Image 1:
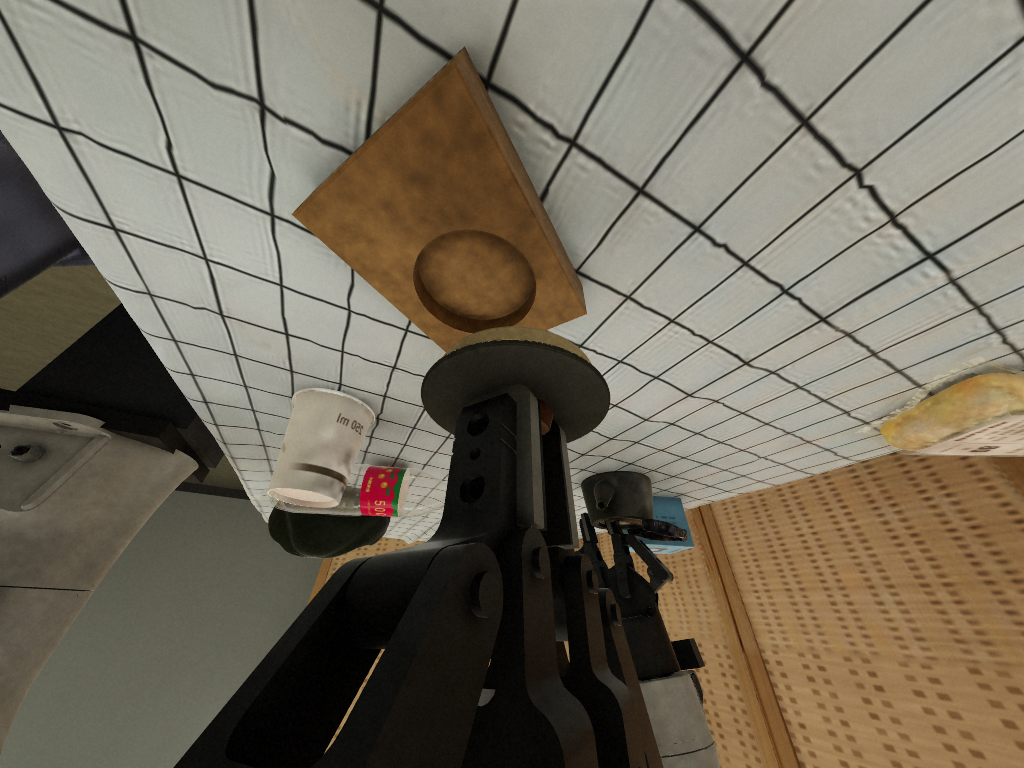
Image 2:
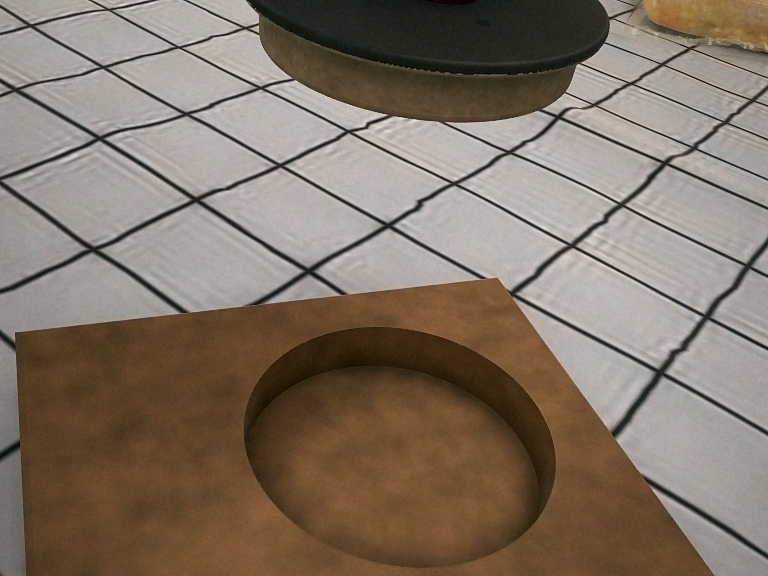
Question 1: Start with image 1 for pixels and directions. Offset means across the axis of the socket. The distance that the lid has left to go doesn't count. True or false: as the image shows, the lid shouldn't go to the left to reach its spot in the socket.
False
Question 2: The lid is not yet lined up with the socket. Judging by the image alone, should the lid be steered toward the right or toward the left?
Toward the left
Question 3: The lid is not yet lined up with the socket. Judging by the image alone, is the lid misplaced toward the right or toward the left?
Toward the right
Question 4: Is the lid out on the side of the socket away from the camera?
No
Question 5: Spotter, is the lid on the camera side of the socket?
Yes
